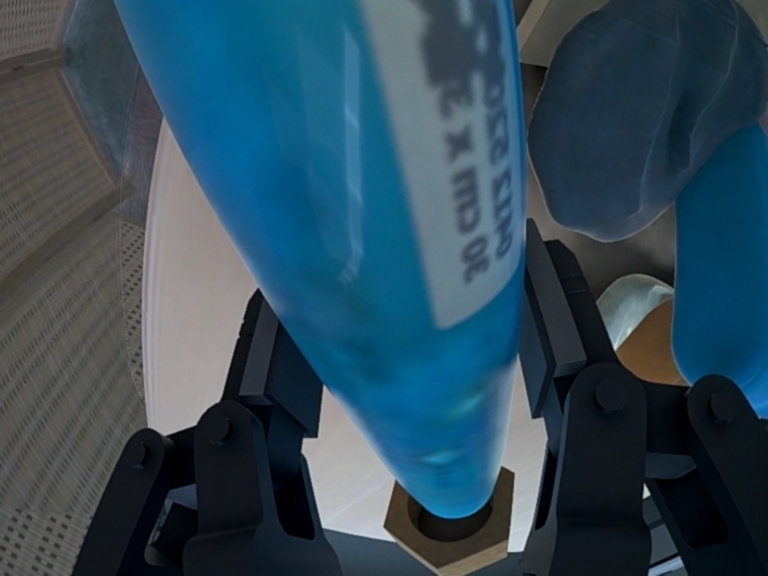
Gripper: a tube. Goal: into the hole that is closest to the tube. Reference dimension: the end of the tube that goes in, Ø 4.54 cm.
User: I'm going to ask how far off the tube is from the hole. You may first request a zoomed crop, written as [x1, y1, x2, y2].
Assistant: [280, 100, 700, 520]
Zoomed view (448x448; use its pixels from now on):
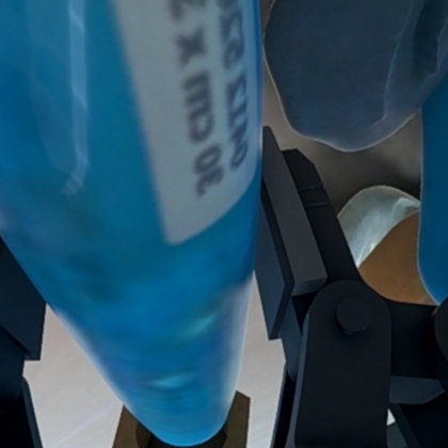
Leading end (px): (185, 405)
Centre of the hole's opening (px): (181, 428)
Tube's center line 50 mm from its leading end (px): (178, 376)
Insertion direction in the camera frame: [0.24, 0.78, 0.58]
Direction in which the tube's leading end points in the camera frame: [0.22, 0.67, 0.71]
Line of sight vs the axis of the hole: 21°
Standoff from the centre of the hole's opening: 17 mm
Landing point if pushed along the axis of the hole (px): (189, 417)
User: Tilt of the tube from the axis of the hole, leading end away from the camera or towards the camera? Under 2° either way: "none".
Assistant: Away
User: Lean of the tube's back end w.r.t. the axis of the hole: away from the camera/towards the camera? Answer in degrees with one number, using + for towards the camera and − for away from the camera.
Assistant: 10
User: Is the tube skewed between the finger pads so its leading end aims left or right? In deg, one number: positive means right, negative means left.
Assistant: 0
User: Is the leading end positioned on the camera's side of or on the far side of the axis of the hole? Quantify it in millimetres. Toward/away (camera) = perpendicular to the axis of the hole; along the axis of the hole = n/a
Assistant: Far side, 5 mm
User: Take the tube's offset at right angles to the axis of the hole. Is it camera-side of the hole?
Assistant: No.
